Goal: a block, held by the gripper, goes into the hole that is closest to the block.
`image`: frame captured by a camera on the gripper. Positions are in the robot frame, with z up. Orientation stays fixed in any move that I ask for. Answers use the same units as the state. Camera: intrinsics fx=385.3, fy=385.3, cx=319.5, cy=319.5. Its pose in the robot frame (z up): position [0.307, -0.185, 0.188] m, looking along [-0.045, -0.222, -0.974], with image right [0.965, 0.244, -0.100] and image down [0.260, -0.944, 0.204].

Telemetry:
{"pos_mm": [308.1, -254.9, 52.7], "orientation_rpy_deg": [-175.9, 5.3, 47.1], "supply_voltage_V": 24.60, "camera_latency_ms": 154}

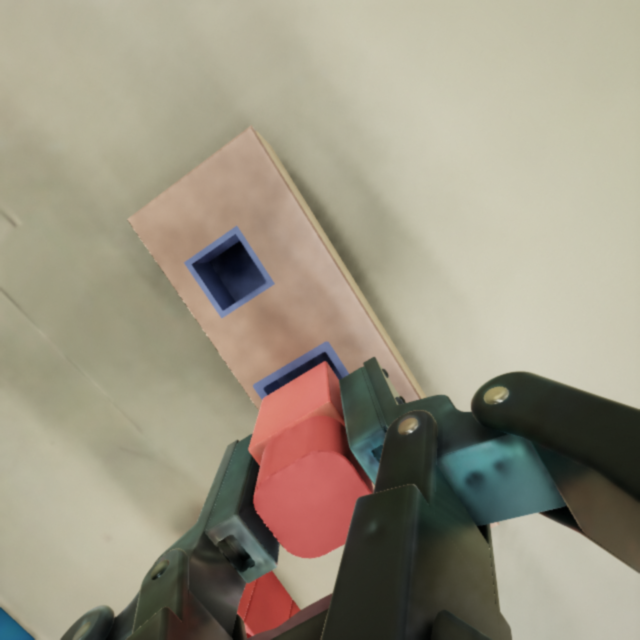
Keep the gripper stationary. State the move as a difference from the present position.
[0.0, 0.0, 0.0]
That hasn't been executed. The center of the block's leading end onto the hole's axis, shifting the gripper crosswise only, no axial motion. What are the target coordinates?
[307.1, -253.5, 52.7]
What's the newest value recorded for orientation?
[-175.9, 5.3, 47.1]
